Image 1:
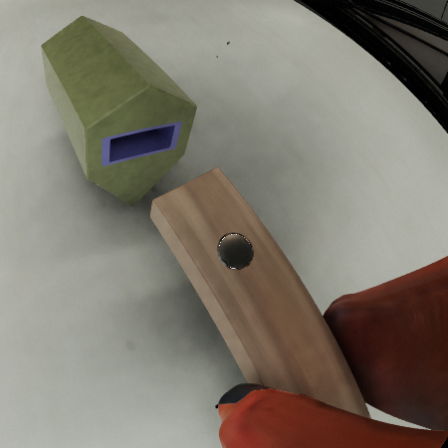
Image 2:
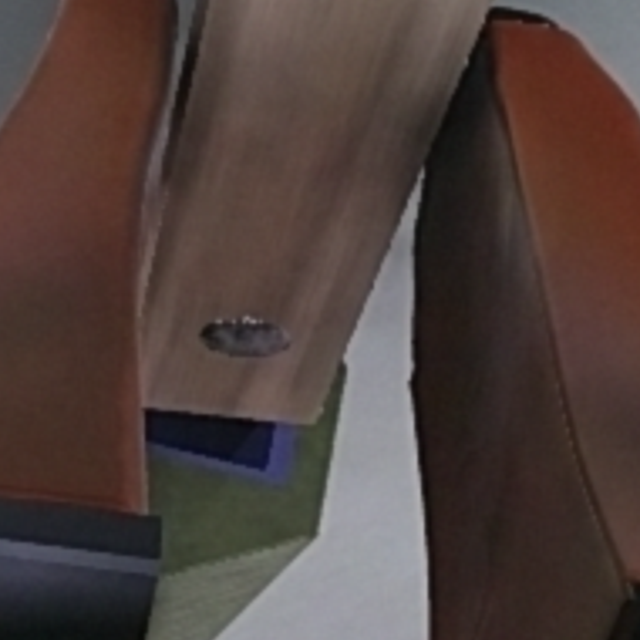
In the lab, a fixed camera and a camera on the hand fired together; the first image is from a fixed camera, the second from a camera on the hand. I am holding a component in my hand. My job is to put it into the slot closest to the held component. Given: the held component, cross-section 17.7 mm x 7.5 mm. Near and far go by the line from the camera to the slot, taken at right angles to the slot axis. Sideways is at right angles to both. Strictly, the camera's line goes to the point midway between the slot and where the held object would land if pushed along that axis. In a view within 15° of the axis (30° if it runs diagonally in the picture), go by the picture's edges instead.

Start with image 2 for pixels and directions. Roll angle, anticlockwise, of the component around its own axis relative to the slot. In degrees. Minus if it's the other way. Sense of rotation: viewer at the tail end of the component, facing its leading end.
6
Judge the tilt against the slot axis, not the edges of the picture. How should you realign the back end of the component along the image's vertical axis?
Tilt it down
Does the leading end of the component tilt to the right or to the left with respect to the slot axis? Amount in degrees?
6 degrees right
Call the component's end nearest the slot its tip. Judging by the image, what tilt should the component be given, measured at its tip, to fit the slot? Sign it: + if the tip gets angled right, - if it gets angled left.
-6°
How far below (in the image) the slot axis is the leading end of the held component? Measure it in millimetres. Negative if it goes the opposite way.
4.1
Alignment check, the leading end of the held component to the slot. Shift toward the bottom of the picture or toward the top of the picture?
Up
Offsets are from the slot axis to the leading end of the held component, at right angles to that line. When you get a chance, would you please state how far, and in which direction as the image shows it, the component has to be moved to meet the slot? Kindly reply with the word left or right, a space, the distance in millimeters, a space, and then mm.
right 1.3 mm
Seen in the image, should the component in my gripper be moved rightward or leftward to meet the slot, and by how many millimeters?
Rightward, 1.3 mm
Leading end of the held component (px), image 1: [184, 190]
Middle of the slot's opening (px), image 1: [142, 143]
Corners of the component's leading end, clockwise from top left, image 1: [151, 198], [218, 165], [210, 184], [148, 216]
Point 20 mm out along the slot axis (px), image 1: [178, 201]
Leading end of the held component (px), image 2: [219, 380]
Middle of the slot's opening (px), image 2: [182, 409]
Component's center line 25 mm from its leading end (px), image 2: [256, 261]
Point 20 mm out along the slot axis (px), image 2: [230, 340]
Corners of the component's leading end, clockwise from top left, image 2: [125, 332], [319, 353], [315, 428], [119, 406]
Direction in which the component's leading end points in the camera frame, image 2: [0.01, 0.41, 0.91]
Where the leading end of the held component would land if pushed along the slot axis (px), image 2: [171, 448]
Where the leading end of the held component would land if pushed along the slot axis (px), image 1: [145, 131]
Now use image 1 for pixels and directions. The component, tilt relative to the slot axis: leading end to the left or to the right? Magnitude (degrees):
5 degrees left
